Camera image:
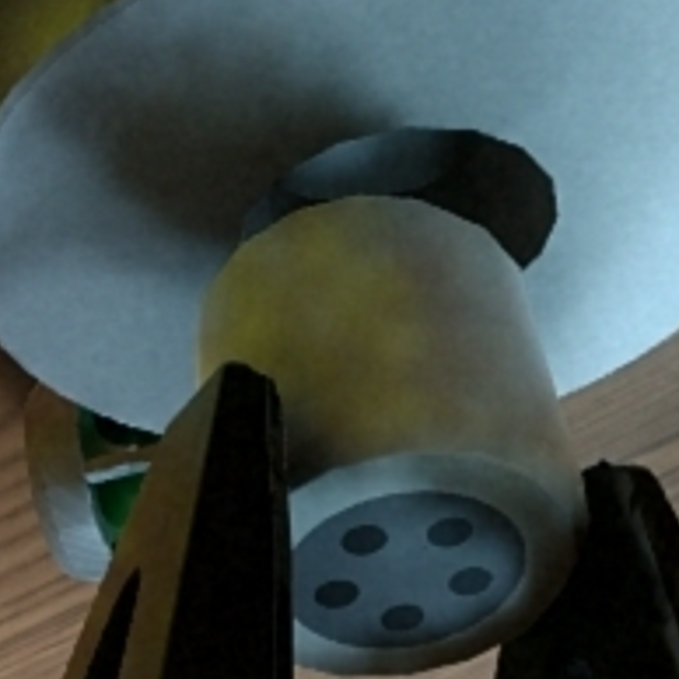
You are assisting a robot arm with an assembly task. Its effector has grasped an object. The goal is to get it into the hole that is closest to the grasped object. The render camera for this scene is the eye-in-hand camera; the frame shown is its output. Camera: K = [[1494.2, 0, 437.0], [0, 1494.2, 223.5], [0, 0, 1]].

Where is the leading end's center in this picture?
x=360, y=312

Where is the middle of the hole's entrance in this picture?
x=400, y=236

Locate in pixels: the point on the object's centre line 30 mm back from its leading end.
x=404, y=573

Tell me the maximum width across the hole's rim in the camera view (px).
325 px

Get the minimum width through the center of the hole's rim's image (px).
193 px

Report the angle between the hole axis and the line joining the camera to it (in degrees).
53°

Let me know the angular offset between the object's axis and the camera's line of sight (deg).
43°

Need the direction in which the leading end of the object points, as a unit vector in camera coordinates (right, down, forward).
[-0.15, -0.63, 0.77]

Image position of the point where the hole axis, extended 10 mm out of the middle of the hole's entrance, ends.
x=418, y=318

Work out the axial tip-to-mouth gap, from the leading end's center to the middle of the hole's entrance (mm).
11.0 mm

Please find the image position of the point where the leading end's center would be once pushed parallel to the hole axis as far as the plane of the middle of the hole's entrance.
x=342, y=219

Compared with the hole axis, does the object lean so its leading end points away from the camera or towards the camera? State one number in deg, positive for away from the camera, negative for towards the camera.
13

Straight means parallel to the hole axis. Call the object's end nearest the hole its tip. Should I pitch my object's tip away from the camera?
No.

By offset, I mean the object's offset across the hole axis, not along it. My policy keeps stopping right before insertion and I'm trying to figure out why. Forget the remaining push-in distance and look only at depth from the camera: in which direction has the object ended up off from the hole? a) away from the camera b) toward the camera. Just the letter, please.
b

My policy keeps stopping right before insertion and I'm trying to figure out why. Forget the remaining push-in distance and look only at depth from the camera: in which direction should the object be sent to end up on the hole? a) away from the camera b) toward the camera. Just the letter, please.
a

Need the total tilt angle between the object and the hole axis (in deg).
13°
